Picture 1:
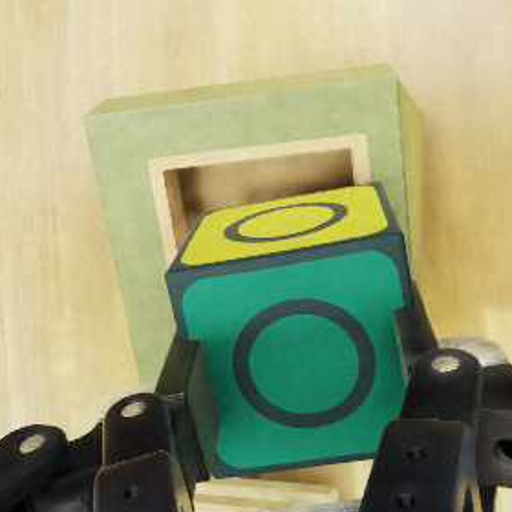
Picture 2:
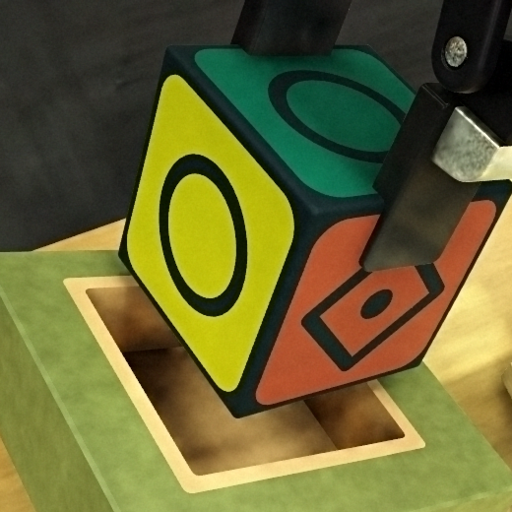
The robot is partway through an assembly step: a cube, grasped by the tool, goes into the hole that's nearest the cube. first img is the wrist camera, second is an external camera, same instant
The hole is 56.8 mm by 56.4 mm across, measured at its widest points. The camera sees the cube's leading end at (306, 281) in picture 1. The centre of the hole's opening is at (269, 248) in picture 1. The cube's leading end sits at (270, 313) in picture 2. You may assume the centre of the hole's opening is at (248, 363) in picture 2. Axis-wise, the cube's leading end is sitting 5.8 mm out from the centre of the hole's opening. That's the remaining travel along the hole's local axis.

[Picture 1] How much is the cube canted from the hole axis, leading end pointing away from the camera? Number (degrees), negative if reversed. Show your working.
Leading end at (306, 281)
50 mm back along its center line: (302, 355)
If it were straight, that would be at (309, 373)
The difference has a component of 17.5 px towards the camera
At about 3.78 px/mm, that's 17.5 / 3.78 = 4.6 mm
Its back end leans asin(4.6 / 50) = 5° that way, so its leading end points away from the camera
Answer: 5
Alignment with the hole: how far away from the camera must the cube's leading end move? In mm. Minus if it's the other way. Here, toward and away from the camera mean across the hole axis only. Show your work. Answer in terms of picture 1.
Picture 1: leading end at (306, 281), hole at (269, 248)
Picture 2: leading end at (270, 313), hole at (248, 363)
Let g be the gap along the axis, d the offset away from picture 1's camera, and s the offset to the right in picture 1
s ≈ 11.2 mm
In picture 1 it looks 9.0 mm out along the axis: 0.38 g + 0.92 d - 0.06 s = 9.0
In picture 2 it looks 13.0 mm out along the axis: 0.8 g + 0.36 d + 0.49 s = 13.0
Solving: g = 5.7 mm, d = 8.1 mm
Answer: -8.1
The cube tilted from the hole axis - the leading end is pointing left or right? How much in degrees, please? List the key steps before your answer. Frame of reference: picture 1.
Leading end at (306, 281)
50 mm back along its center line: (302, 355)
If it were straight, that would be at (309, 373)
The difference has a component of 7.7 px left
At about 4.34 px/mm, that's 7.7 / 4.34 = 1.8 mm
Its back end leans asin(1.8 / 50) = 2° that way, so its leading end points right
Answer: 2° right
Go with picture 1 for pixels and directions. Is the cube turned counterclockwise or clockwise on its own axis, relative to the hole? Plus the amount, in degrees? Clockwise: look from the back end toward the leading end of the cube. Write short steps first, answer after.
Across its leading end, its midline runs from (218, 295) to (396, 267)
Matched to the hole, that would run from (217, 289) to (397, 272)
So it's rolled about 4° counterclockwise
Answer: 4° counterclockwise
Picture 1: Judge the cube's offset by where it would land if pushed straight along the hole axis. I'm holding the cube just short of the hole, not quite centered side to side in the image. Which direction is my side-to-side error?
Rightward.
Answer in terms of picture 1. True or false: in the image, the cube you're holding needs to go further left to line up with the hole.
True
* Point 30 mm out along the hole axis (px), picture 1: (265, 291)
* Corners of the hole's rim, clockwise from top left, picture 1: (161, 170), (354, 147), (371, 321), (192, 338)
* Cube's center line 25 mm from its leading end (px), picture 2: (302, 229)
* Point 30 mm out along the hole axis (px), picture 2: (295, 259)
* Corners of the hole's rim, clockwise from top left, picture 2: (82, 288), (287, 278), (407, 437), (195, 477)
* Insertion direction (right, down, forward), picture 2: [-0.40, 0.72, 0.57]
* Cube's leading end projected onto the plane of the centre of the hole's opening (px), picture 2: (262, 331)
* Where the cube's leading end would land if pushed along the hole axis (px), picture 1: (305, 273)
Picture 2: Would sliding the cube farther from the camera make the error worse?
Yes
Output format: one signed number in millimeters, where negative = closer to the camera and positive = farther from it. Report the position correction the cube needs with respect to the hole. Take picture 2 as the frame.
-13.8
